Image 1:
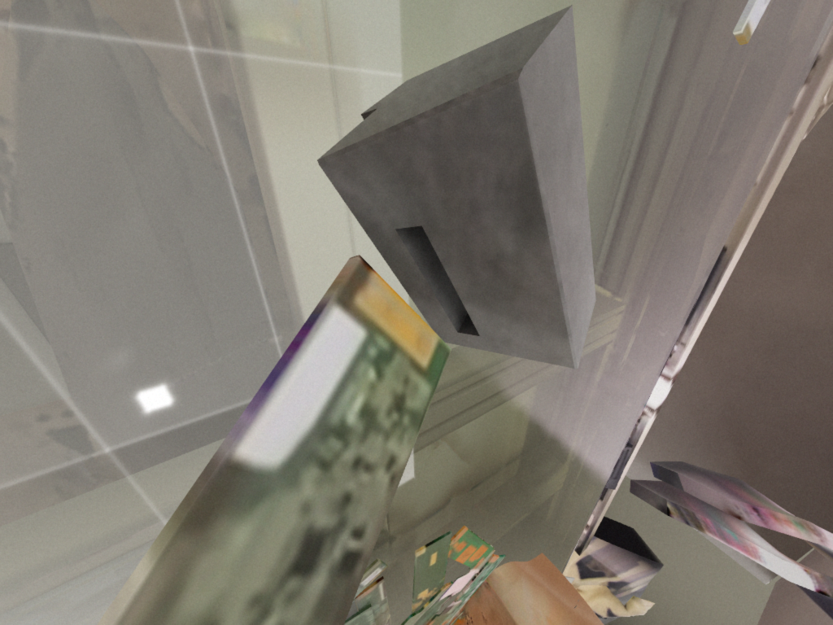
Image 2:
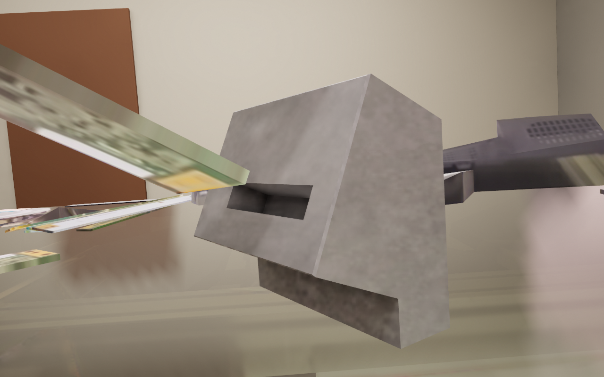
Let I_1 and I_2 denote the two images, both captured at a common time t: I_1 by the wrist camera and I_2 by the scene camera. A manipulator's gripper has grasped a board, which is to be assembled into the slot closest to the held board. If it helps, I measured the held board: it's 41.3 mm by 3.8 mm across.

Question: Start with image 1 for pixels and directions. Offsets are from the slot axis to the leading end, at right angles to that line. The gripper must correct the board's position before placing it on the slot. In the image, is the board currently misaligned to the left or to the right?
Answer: To the left
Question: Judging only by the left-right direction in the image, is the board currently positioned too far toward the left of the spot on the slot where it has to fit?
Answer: Yes
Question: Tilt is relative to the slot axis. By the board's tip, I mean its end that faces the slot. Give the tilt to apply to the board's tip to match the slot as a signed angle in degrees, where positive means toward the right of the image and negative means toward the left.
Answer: +5°
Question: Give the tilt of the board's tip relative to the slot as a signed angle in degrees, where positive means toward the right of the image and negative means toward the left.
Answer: -5°
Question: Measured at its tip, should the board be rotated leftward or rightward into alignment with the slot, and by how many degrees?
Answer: Rightward, 5°
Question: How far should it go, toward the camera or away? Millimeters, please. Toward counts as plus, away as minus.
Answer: -5 mm
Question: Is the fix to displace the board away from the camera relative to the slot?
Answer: Yes
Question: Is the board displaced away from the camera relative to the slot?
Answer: No
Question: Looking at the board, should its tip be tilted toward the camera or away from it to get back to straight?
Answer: toward
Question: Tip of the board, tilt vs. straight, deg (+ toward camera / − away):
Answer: -2°
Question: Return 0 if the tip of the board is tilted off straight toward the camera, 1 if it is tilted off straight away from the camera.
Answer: 1
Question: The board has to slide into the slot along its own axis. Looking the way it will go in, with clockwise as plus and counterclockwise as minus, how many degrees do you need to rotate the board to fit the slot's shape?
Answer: +7°
